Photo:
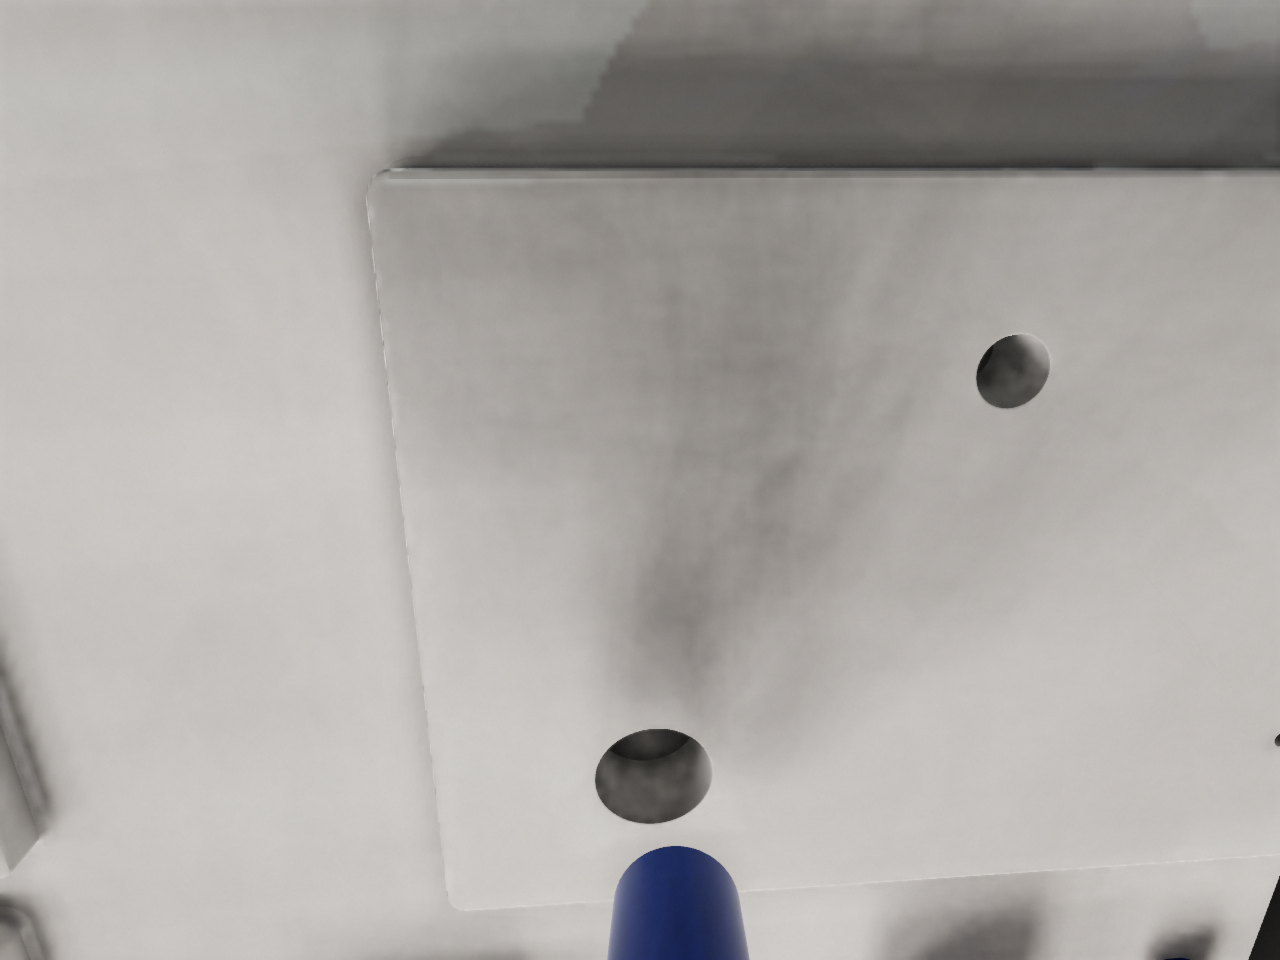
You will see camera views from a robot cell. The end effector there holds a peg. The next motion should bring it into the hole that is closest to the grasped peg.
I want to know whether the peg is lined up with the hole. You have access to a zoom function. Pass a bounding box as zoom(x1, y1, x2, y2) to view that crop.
zoom(530, 630, 860, 960)
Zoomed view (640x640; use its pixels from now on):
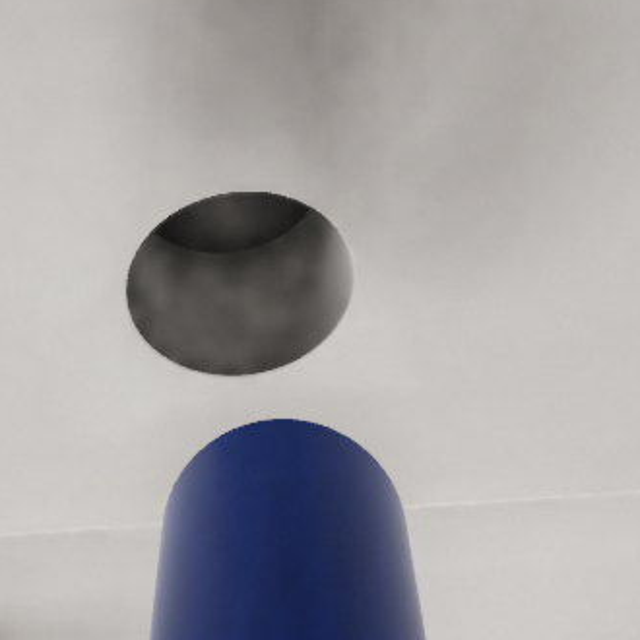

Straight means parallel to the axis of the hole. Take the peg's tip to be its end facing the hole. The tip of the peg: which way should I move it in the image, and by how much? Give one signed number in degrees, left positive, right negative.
4°

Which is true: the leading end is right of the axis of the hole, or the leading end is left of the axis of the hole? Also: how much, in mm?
right, 0.6 mm

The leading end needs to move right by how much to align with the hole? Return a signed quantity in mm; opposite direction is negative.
-0.6

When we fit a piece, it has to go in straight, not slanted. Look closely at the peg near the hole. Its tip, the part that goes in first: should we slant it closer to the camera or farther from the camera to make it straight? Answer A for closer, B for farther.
A

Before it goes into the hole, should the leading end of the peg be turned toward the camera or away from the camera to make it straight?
toward

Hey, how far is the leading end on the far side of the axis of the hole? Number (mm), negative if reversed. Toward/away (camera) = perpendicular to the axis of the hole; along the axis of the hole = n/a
6.2

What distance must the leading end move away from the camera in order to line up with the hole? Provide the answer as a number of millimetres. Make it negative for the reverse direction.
-6.2
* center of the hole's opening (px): x=241, y=286
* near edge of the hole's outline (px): x=227, y=194
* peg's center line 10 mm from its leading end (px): x=287, y=631
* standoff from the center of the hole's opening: 16.4 mm
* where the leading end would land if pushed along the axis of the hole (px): x=257, y=350
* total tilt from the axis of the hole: 20°
